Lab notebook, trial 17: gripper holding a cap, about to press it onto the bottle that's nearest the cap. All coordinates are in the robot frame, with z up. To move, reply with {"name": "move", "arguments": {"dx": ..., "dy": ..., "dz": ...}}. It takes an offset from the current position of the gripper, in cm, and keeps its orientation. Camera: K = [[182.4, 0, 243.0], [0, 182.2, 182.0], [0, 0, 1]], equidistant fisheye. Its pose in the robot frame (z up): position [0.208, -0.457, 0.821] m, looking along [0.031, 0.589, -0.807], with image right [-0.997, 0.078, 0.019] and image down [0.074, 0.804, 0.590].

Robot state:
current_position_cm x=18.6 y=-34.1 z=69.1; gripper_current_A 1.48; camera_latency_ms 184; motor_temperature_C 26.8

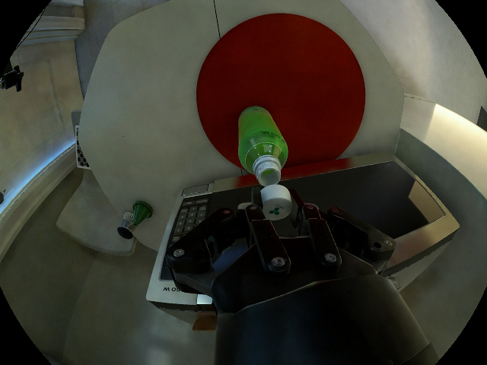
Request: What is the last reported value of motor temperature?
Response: 26.8 C
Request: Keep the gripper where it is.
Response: {"name": "move", "arguments": {"dx": 0.0, "dy": 0.0, "dz": 0.0}}
